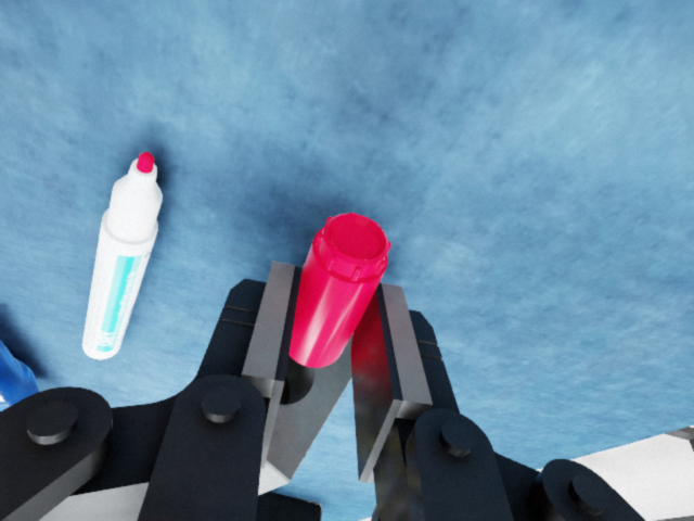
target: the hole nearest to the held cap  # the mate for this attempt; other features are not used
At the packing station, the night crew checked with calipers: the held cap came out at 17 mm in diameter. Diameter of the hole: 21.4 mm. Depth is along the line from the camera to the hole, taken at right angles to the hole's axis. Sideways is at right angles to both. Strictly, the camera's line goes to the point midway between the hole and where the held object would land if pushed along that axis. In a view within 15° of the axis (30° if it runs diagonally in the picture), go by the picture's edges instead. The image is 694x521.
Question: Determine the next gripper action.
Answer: Swing the held cap's rear end 12 deg down in the image and 8 deg away from the camera, pivoting on its leading end. Move the held cap 2 mm towards the camera. Then push it straight in.
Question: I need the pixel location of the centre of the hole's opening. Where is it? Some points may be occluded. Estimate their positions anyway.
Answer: (282, 368)
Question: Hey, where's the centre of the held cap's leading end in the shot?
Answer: (313, 339)
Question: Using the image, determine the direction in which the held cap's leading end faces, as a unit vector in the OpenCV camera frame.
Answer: [-0.26, 0.60, 0.76]
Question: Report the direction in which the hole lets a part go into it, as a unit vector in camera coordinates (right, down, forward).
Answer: [-0.49, 0.52, 0.70]
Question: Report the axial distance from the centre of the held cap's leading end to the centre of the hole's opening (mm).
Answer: 19 mm
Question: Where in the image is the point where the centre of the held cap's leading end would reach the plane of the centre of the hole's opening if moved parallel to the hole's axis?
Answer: (285, 364)
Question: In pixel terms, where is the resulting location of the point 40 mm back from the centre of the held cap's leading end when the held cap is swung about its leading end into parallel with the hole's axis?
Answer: (397, 264)
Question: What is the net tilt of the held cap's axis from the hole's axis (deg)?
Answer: 15 deg
